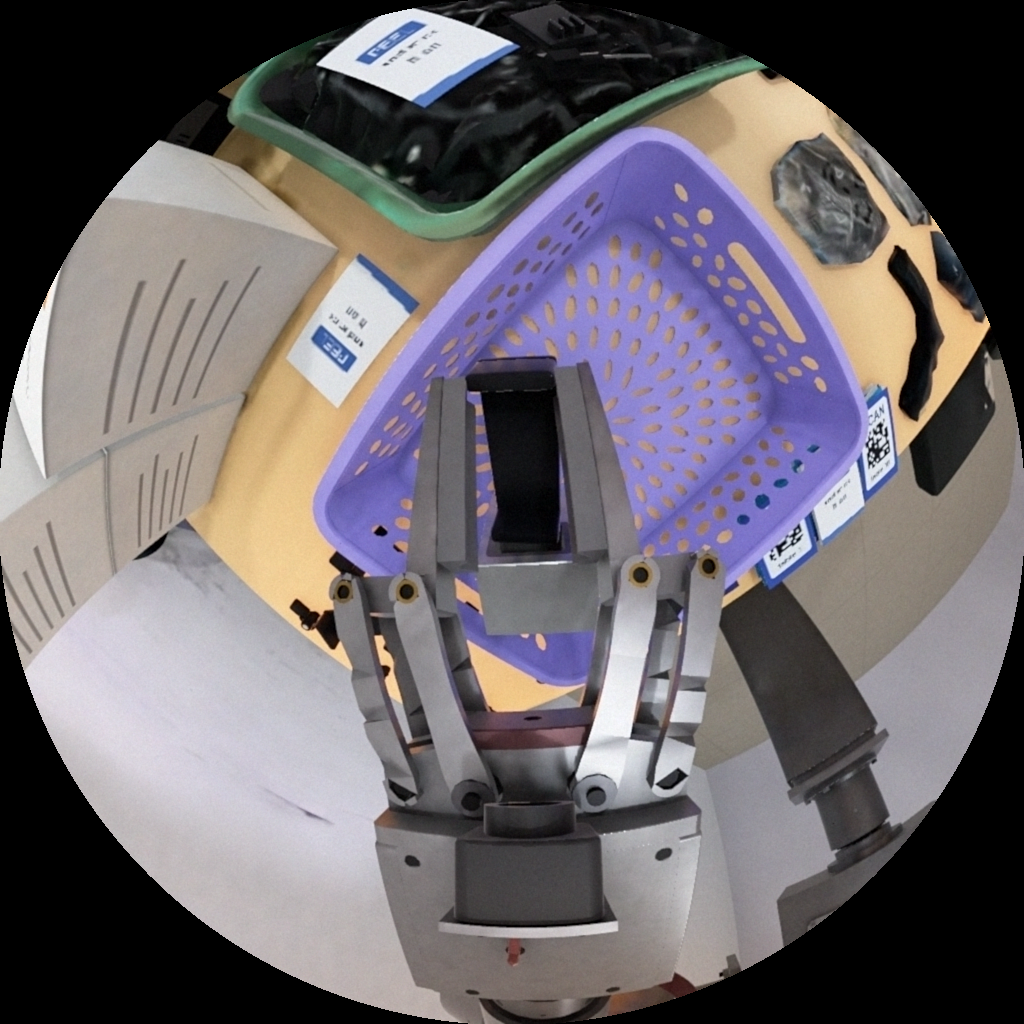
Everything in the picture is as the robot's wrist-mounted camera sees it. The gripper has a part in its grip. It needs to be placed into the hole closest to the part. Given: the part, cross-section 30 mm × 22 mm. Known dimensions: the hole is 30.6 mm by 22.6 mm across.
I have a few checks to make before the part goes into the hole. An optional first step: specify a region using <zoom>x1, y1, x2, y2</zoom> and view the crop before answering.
<zoom>370, 280, 680, 590</zoom>
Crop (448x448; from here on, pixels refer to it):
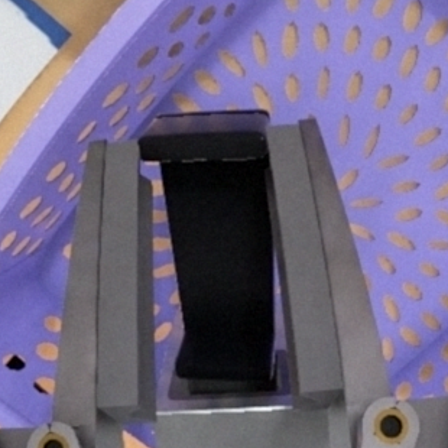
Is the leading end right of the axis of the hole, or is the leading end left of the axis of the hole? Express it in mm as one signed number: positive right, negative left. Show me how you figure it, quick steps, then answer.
Leading end at (227, 358), hole at (230, 373)
Gap along the axis ≈ 2.6 mm
Pushed straight in, it lands at (227, 365)
Its miss has a component of 2.3 px left
Scale that way ≈ 3.17 px/mm
Offset = 2.3 / 3.17 = 0.7 mm
Answer: -0.7
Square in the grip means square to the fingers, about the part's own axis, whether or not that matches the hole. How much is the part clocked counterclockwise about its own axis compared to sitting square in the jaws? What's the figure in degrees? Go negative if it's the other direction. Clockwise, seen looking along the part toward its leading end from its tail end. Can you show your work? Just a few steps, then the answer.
Across its leading end, its midline runs from (181, 357) to (274, 360)
Square in the fingers, that would run from (180, 362) to (274, 355)
So it's rolled about 9° clockwise
Answer: -9
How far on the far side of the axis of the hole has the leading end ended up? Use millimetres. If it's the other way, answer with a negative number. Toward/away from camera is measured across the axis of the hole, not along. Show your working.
Leading end at (227, 358), hole at (230, 373)
Gap along the axis ≈ 2.6 mm
Pushed straight in, it lands at (227, 365)
Its miss has a component of 7.7 px farther from the camera
Scale that way ≈ 1.63 px/mm
Offset = 7.7 / 1.63 = 4.7 mm
Answer: 4.7
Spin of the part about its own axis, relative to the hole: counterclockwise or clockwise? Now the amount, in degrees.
7° clockwise
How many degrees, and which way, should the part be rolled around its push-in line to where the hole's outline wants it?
7° counterclockwise.
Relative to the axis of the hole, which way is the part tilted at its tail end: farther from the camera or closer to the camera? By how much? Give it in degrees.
12° closer
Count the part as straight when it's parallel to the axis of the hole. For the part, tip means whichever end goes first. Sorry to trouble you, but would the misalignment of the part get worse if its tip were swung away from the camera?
Yes
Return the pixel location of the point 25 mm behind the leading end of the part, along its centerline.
(221, 294)
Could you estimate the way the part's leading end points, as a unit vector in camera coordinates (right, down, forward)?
[0.09, 0.77, 0.63]
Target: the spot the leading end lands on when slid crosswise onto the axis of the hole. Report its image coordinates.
(230, 366)
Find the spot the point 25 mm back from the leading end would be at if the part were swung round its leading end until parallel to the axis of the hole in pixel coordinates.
(221, 285)
